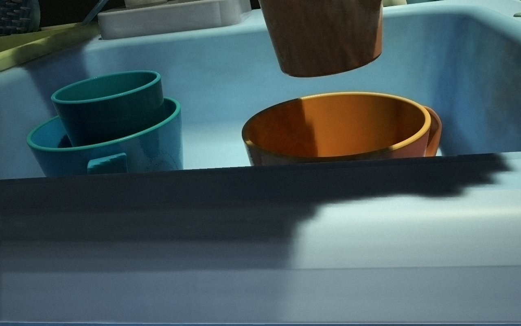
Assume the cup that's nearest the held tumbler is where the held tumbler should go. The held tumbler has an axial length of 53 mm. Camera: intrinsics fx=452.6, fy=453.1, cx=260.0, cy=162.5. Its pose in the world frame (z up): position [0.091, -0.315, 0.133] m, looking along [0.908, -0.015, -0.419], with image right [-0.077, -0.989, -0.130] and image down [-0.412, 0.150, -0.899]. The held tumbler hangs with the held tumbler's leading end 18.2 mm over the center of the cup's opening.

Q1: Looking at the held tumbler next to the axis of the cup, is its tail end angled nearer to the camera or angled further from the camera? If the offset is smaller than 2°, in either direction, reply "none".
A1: none
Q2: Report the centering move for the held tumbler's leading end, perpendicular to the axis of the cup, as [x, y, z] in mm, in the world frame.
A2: [-0.4, 0.7, 0.0]
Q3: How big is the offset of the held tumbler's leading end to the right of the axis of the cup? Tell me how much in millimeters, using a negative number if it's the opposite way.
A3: 0.6
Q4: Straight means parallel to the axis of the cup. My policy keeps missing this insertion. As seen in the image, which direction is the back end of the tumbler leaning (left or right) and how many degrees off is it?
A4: Left, 5 degrees
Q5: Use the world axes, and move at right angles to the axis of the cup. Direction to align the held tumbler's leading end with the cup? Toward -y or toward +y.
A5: +y
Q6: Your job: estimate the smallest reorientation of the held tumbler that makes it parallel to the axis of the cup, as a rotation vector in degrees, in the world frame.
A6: [5, 0, 0]
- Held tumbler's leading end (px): (330, 61)
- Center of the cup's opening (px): (332, 119)
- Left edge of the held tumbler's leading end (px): (281, 70)
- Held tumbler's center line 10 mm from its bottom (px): (325, 28)
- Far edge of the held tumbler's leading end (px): (329, 50)
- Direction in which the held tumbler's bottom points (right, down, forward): [0.21, 0.88, 0.42]
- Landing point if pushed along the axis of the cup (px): (334, 118)
